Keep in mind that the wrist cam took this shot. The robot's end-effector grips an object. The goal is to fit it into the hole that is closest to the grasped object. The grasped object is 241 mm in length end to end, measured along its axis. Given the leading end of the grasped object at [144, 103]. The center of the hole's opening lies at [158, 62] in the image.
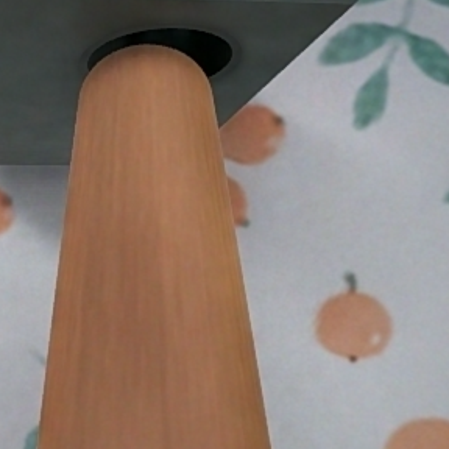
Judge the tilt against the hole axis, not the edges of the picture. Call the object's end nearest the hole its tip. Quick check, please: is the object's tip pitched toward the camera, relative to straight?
No
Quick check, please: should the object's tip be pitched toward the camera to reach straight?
Yes
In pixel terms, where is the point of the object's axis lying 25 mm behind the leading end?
[145, 186]
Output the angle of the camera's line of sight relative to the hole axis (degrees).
66.3
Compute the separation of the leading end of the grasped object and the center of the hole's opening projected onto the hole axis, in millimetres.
8.2
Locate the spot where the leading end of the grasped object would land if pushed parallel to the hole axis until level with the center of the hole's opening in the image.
[143, 63]
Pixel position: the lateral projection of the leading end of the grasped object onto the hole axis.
[159, 103]
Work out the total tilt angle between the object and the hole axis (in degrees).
37.1
